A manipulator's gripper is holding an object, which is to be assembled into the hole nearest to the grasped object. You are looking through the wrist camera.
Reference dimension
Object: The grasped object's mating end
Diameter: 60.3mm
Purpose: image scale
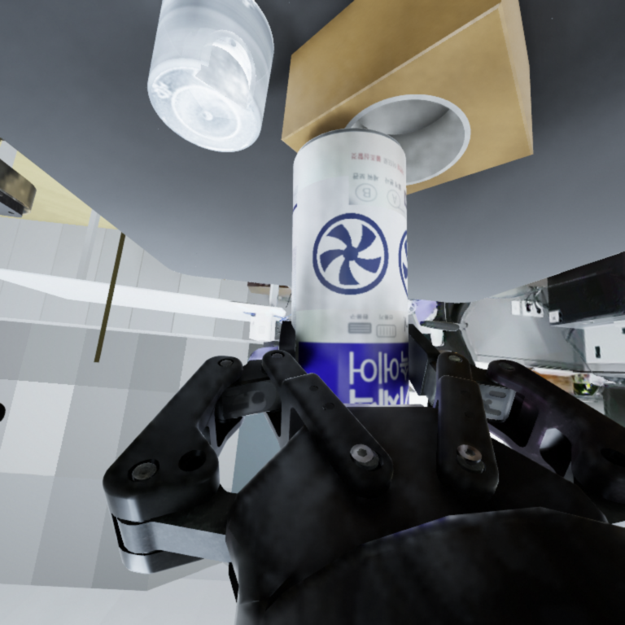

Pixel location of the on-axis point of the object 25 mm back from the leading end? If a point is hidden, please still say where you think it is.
[348, 207]
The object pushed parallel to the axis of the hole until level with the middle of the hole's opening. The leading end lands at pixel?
[349, 148]
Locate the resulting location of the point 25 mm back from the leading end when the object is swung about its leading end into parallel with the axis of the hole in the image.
[345, 204]
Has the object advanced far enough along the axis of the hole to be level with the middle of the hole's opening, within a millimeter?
no
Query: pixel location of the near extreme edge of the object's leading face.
[345, 127]
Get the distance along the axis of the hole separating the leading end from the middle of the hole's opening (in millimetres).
8.9
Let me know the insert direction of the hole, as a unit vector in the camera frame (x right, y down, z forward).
[0.09, -0.98, 0.17]
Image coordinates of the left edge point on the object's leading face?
[296, 167]
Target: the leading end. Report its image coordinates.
[348, 163]
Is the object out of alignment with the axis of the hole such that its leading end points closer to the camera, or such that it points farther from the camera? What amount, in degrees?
6 degrees closer
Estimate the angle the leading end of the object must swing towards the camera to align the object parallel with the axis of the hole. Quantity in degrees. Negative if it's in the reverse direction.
-6
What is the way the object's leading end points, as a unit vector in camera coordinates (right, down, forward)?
[0.01, -1.00, 0.07]
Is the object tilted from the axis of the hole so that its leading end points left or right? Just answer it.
left
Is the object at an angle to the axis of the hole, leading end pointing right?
no
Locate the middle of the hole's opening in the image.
[400, 149]
